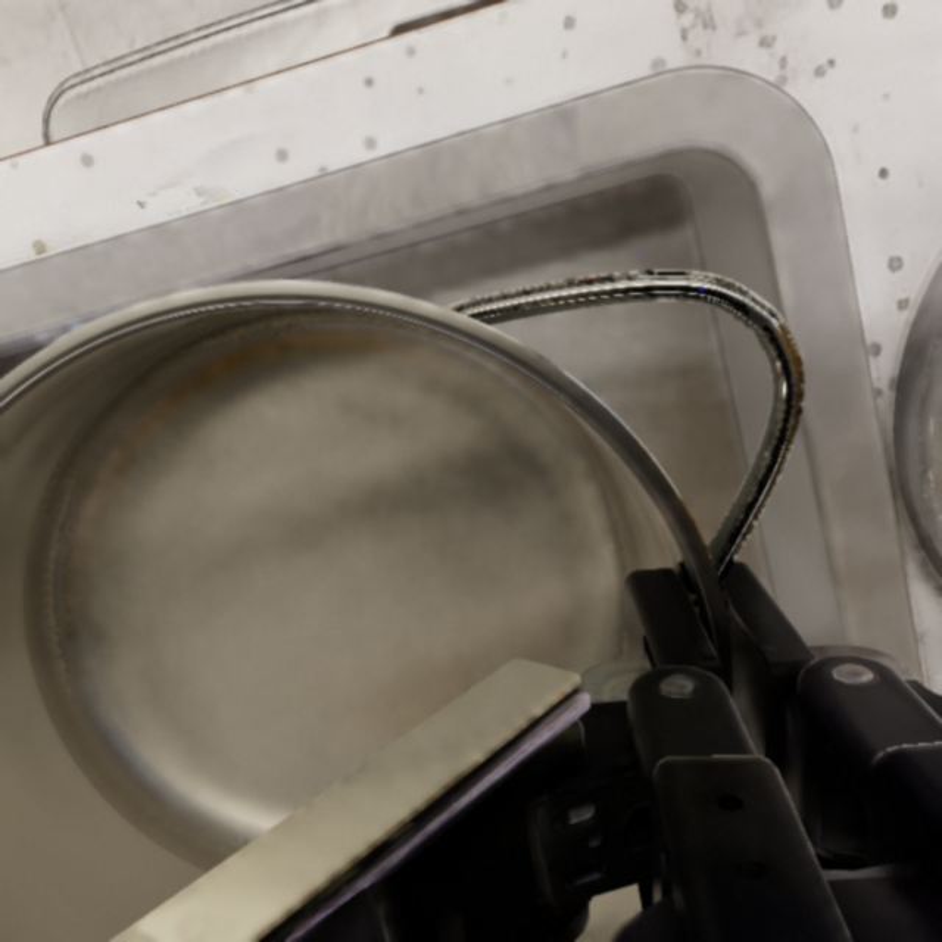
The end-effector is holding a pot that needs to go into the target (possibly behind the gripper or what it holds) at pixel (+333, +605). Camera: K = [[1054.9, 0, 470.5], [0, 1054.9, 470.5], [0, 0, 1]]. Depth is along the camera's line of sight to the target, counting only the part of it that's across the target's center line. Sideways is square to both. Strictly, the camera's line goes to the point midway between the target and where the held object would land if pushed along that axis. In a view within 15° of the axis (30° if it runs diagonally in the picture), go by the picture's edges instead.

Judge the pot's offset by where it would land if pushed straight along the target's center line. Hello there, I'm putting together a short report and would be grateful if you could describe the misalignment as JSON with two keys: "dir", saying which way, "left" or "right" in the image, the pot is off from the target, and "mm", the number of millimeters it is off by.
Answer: {"dir": "right", "mm": 1.4}
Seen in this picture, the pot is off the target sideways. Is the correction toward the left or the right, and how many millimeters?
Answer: Toward the left, 1.4 mm
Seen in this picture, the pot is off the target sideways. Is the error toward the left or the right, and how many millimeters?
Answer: Toward the right, 1.4 mm
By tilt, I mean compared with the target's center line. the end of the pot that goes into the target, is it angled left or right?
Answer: left
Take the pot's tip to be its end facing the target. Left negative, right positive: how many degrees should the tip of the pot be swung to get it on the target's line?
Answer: 2°
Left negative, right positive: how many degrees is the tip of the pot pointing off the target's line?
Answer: -2°
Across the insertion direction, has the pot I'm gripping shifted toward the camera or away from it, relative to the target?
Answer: It has shifted toward the camera.
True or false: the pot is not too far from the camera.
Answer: True
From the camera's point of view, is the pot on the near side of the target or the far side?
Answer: The near side.
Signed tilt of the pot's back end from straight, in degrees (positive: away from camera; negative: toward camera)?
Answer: -9°
